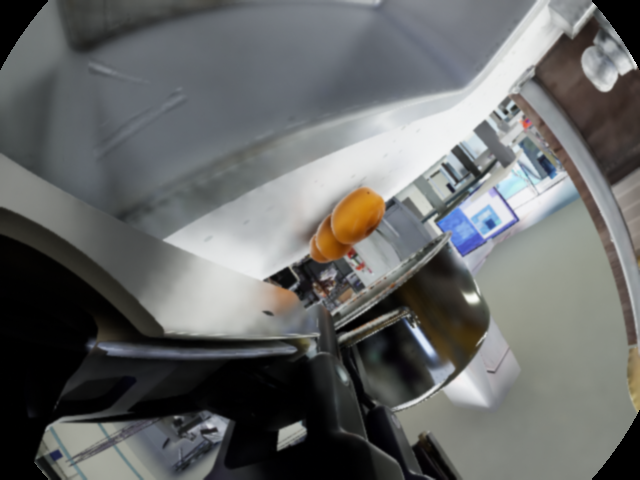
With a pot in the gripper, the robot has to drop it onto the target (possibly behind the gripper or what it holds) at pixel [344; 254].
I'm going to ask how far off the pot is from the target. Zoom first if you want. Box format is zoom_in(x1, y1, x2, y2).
zoom_in(210, 150, 490, 430)
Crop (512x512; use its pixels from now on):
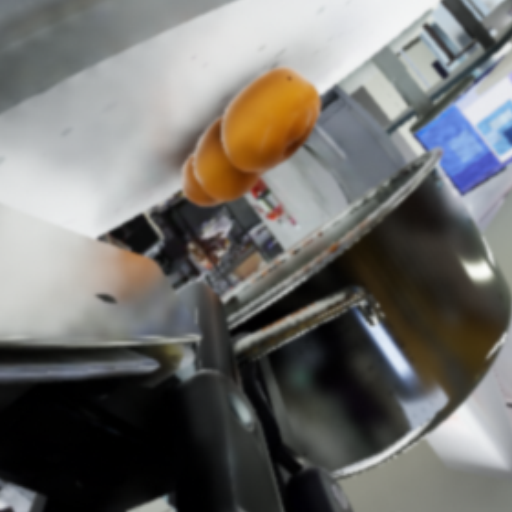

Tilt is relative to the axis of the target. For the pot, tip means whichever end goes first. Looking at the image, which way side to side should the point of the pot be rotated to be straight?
Left

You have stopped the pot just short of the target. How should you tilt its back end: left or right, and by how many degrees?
Right, 2°

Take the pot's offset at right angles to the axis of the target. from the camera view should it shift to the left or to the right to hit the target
to the right

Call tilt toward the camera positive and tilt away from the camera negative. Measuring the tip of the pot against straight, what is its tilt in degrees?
-4°

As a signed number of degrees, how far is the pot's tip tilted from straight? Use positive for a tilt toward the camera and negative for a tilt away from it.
-4°

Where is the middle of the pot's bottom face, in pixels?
x=289, y=256

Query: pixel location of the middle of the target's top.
x=245, y=191

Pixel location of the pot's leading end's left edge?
x=145, y=353

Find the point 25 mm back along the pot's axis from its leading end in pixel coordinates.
x=328, y=311

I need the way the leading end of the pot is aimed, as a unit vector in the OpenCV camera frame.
[-0.57, -0.80, 0.22]

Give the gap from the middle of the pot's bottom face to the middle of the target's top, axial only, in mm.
28

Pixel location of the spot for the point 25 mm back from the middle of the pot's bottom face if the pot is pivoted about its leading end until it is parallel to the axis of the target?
x=329, y=309

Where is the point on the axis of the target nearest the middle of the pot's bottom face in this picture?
x=295, y=257

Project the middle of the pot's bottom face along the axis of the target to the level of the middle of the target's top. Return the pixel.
x=242, y=195

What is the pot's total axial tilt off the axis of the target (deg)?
4

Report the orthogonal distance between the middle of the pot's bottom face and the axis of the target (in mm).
10
